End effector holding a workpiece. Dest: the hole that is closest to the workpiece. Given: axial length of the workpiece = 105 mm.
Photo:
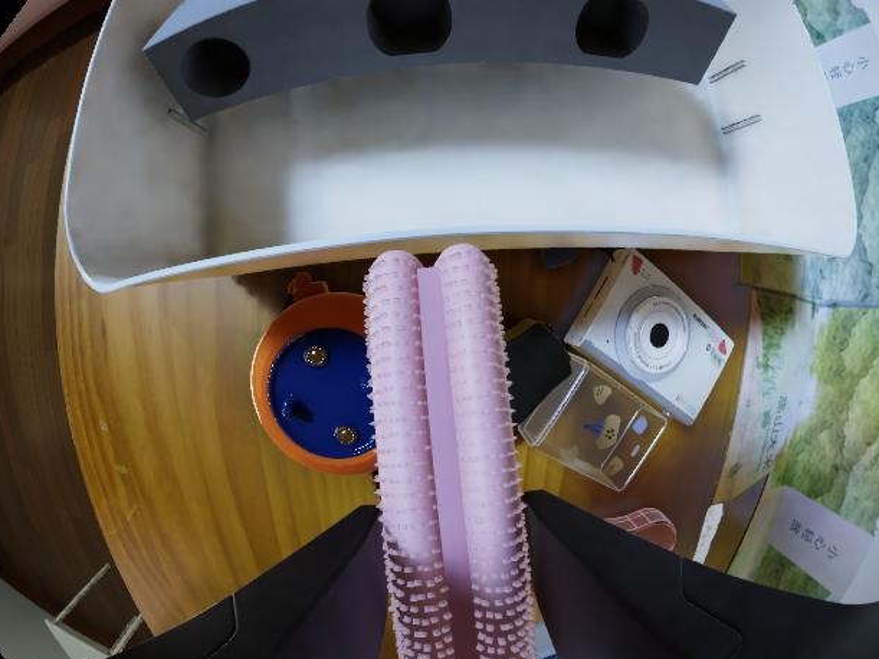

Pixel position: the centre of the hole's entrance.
(409, 21)

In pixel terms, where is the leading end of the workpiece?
(429, 261)

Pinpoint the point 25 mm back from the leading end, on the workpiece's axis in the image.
(439, 384)

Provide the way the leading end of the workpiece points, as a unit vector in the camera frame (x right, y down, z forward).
[-0.10, -0.96, 0.24]

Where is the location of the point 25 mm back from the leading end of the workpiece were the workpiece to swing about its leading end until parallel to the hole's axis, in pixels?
(440, 384)

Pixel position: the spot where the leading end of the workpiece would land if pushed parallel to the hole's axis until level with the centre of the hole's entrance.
(411, 29)

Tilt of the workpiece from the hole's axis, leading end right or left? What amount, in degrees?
0°

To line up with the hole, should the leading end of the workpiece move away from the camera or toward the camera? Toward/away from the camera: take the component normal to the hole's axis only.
toward

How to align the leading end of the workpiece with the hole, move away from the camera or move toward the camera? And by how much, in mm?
4 mm toward
